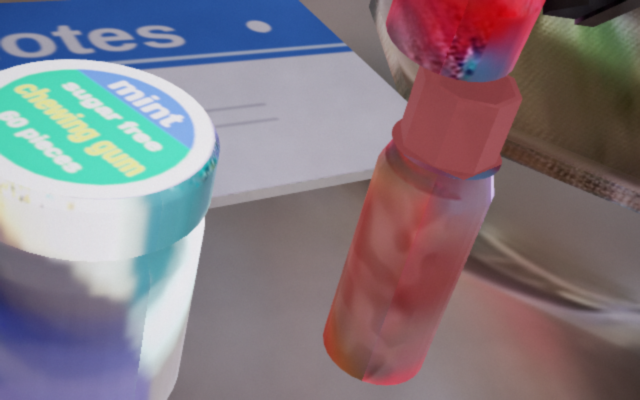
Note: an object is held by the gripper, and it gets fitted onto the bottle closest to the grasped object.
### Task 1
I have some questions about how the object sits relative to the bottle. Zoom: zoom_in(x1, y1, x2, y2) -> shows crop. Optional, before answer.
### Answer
zoom_in(270, 0, 560, 290)
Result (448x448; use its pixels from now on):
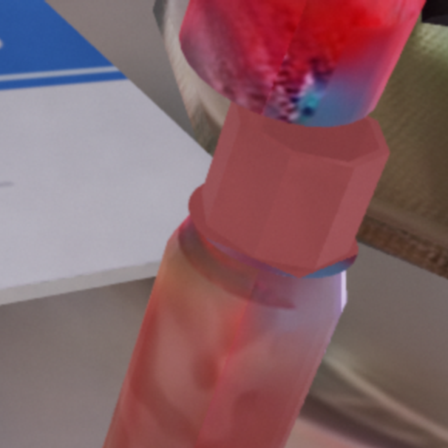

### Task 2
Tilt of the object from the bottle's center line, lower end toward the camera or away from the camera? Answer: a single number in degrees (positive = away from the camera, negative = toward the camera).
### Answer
7

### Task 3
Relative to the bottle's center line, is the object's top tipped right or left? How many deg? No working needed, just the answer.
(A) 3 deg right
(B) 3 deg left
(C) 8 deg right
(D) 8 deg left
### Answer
A

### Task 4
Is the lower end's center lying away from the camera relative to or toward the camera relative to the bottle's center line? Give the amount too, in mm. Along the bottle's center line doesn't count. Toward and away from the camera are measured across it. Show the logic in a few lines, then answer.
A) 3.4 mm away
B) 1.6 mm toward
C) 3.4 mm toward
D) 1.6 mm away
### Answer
Lower end at (279, 63), bottle at (311, 122)
Gap along the axis ≈ 8.5 mm
Pushed straight on, it lands at (260, 116)
Its miss has a component of 10.3 px toward the camera
Scale that way ≈ 3.07 px/mm
Offset = 10.3 / 3.07 = 3.4 mm
So: C

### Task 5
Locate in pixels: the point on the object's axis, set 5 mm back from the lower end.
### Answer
(291, 32)

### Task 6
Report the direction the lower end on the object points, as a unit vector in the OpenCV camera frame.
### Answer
[-0.23, 0.70, 0.68]

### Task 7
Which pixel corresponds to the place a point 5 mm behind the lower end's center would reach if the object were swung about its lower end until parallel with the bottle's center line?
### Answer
(290, 30)
